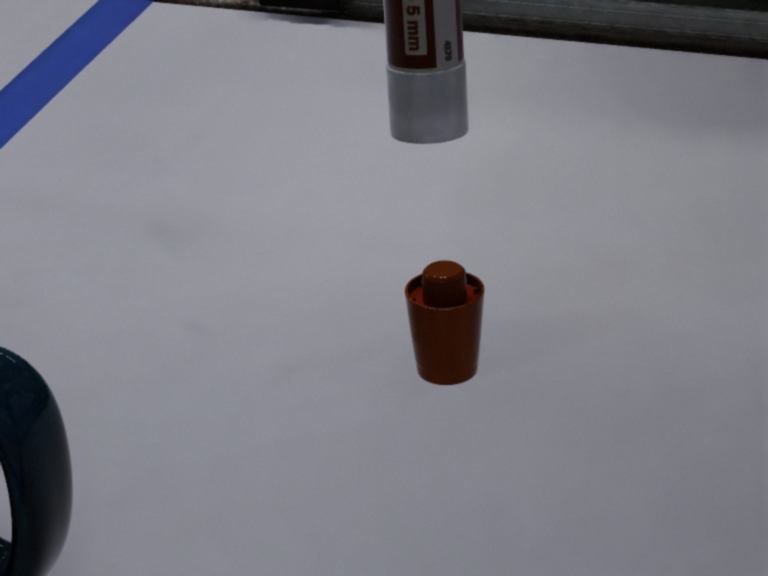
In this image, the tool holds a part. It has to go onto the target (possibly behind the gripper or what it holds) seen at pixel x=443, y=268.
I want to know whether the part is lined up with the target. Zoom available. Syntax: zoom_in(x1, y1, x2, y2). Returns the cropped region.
zoom_in(210, 0, 580, 370)
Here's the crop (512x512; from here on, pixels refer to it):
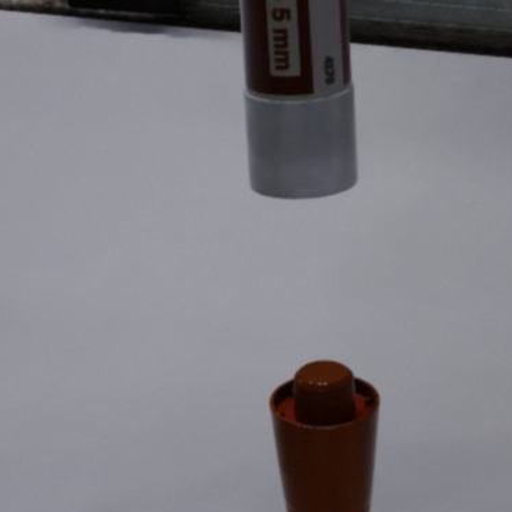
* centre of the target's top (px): (323, 371)
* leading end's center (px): (304, 183)
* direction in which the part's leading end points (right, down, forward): [0.06, 0.93, 0.36]
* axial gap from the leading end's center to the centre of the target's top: 36 mm
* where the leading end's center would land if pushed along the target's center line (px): (311, 373)
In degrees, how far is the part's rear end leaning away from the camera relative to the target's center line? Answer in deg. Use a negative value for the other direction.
9
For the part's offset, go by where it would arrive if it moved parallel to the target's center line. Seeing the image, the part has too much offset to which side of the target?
The left
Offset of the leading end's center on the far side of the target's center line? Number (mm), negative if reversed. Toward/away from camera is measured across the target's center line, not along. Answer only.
0
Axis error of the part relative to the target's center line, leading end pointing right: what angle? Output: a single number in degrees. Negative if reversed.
1
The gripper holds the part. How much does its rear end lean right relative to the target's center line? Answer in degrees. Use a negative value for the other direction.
-1
